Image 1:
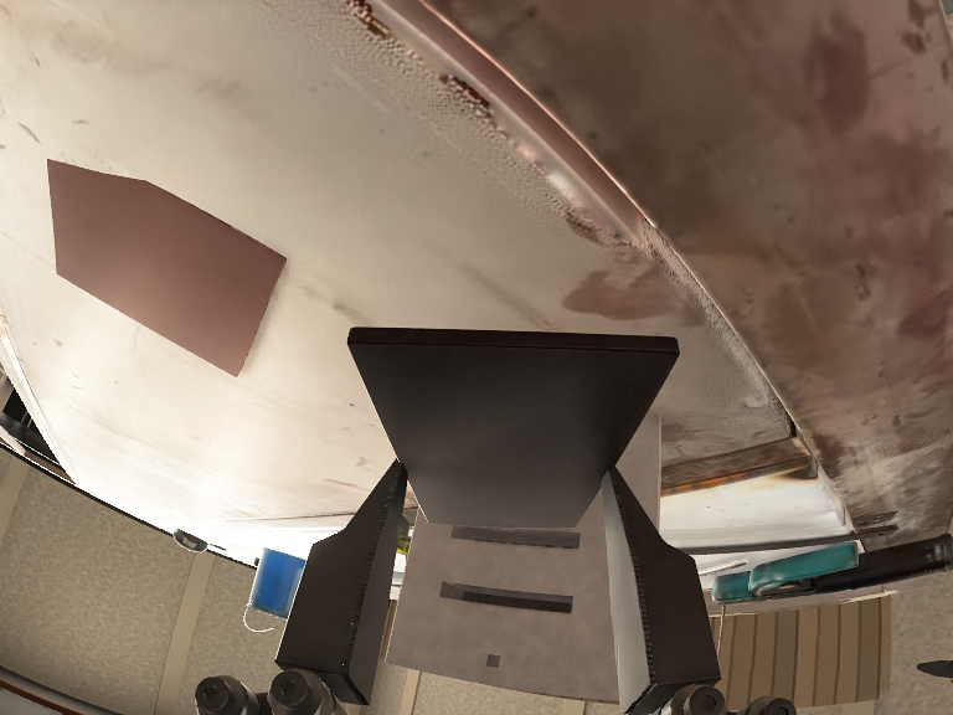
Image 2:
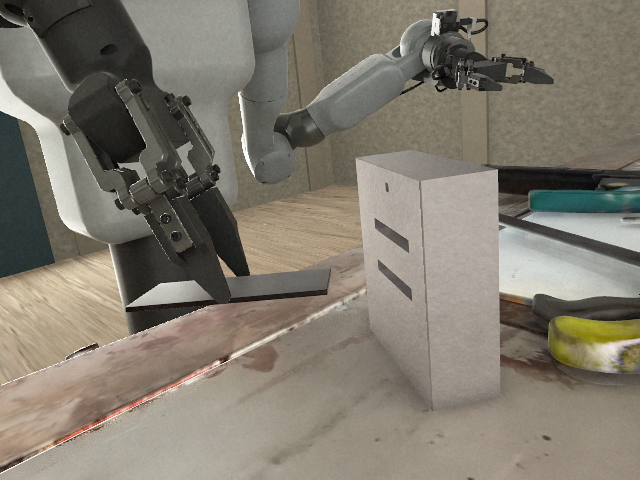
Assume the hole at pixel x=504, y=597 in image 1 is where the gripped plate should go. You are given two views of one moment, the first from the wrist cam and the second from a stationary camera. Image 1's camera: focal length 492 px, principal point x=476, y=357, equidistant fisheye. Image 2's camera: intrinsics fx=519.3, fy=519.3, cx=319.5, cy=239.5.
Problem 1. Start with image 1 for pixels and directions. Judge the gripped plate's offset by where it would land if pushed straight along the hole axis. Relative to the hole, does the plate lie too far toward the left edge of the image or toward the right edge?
It lies too far toward the right edge.
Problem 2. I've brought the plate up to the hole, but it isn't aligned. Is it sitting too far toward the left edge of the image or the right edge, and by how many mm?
The right edge, 8.6 mm
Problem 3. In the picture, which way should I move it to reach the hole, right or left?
left
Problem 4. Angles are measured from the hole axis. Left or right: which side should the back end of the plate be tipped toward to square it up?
Left
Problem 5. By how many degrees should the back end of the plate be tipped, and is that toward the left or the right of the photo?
15°, toward the left.
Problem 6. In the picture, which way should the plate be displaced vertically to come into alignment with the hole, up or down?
Down
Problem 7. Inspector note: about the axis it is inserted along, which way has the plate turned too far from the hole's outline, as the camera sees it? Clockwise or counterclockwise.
counterclockwise
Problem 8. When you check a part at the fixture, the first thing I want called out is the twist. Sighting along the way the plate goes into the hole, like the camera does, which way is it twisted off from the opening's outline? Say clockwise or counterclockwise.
counterclockwise
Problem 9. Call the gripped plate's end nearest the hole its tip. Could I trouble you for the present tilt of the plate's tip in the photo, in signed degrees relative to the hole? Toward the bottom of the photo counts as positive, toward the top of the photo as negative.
-2°
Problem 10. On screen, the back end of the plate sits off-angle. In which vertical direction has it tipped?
Down
